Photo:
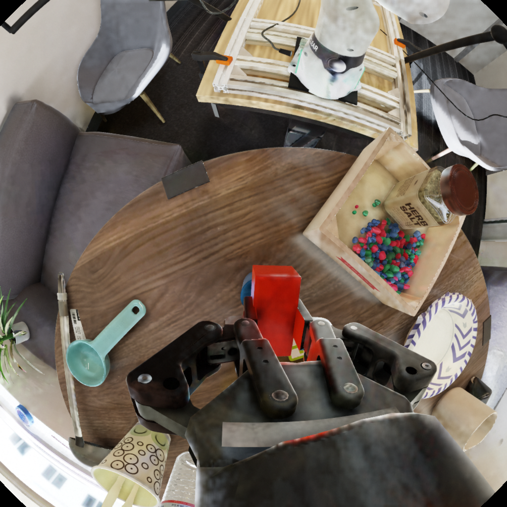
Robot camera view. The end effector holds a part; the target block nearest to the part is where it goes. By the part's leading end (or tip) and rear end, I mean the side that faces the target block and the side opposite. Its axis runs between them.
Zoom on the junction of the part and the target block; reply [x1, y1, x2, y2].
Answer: [210, 260, 340, 390]
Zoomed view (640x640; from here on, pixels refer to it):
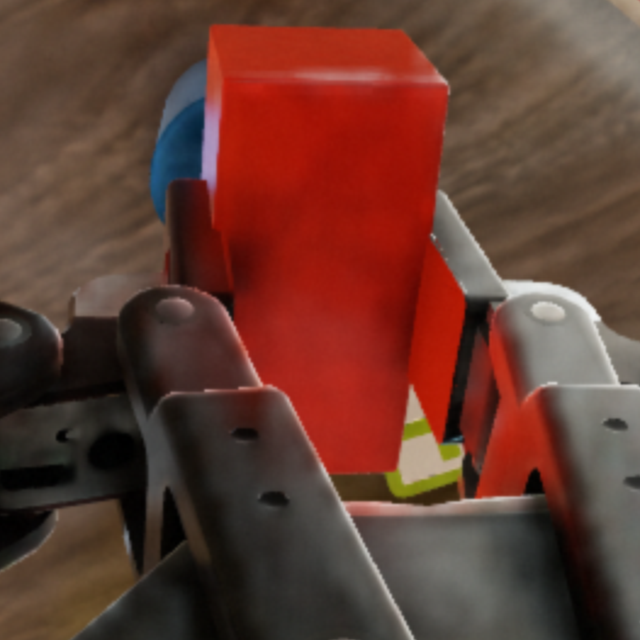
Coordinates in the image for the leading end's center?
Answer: [292, 210]
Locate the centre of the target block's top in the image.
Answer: [239, 179]
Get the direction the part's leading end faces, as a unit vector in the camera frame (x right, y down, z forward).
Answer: [-0.07, -0.20, 0.98]
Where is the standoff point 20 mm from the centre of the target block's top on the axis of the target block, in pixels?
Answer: [243, 209]
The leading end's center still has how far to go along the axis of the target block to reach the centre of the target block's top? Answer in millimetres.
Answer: Unclear from nearly end-on: about 0 to 9 mm. A look from the side would help.
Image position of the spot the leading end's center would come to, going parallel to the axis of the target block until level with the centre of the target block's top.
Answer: [289, 200]
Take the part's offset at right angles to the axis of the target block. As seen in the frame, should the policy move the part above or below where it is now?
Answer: Above
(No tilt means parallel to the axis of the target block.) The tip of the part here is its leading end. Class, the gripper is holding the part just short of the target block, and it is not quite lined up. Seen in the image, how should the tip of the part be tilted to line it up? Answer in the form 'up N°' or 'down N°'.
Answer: down 9°
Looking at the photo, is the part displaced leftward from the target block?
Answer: No
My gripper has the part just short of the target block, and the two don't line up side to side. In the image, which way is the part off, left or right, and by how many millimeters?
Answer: Right, 8 mm
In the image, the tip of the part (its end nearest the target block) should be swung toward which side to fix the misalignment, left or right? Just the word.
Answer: right
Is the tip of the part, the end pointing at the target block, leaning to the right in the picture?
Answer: No
